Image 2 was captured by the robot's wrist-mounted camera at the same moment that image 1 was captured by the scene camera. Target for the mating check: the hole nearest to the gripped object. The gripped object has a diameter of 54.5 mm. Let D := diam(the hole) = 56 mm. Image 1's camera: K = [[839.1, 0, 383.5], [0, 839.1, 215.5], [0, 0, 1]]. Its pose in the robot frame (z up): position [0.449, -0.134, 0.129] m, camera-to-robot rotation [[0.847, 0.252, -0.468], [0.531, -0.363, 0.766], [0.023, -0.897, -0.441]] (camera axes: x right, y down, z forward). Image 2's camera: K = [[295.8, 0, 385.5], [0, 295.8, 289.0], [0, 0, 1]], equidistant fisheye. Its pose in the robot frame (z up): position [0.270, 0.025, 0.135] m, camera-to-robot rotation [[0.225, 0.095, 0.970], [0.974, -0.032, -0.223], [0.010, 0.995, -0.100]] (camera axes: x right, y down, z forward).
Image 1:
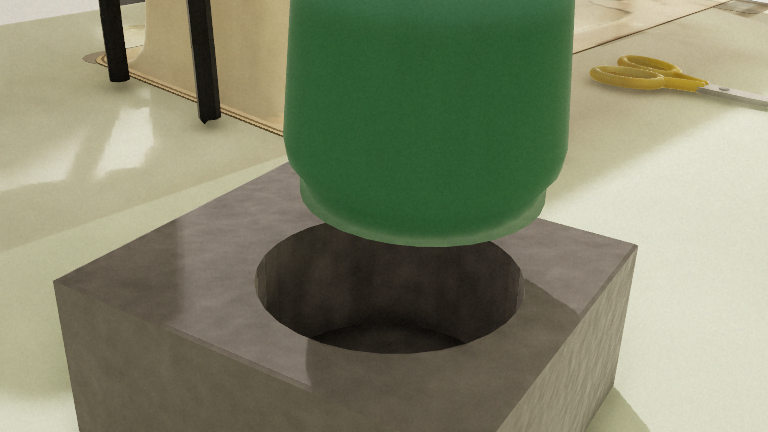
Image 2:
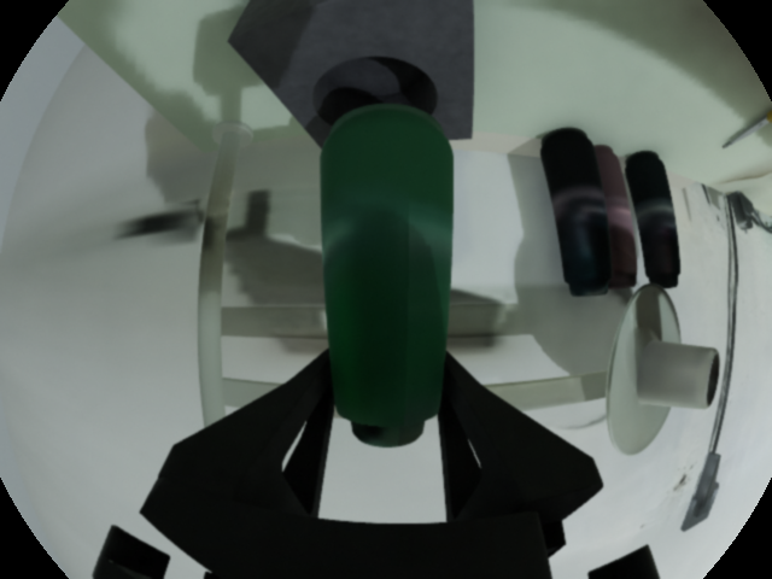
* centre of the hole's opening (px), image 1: (389, 274)
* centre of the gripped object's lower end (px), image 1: (422, 188)
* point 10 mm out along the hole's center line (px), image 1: (391, 232)
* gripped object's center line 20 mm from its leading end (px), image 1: (426, 92)
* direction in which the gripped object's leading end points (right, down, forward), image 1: [-0.03, 0.89, 0.45]
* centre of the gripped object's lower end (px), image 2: (386, 139)
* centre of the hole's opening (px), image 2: (374, 102)
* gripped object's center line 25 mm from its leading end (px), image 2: (387, 190)
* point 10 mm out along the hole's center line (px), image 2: (374, 118)
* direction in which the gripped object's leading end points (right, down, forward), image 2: [0.00, -1.00, 0.09]
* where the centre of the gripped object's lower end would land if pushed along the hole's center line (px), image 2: (386, 106)
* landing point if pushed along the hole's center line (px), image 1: (418, 272)
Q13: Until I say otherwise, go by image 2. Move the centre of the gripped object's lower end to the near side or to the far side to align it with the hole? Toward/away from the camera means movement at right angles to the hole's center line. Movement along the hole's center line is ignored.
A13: near side
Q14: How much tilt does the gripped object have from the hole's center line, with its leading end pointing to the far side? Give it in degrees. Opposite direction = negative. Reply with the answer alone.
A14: -1
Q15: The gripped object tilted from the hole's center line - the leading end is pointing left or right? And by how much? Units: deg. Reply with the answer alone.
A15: 0 deg
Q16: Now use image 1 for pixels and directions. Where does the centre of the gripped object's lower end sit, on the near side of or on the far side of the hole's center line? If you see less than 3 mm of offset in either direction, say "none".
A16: none
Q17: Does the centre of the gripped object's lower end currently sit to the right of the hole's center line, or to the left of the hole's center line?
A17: right
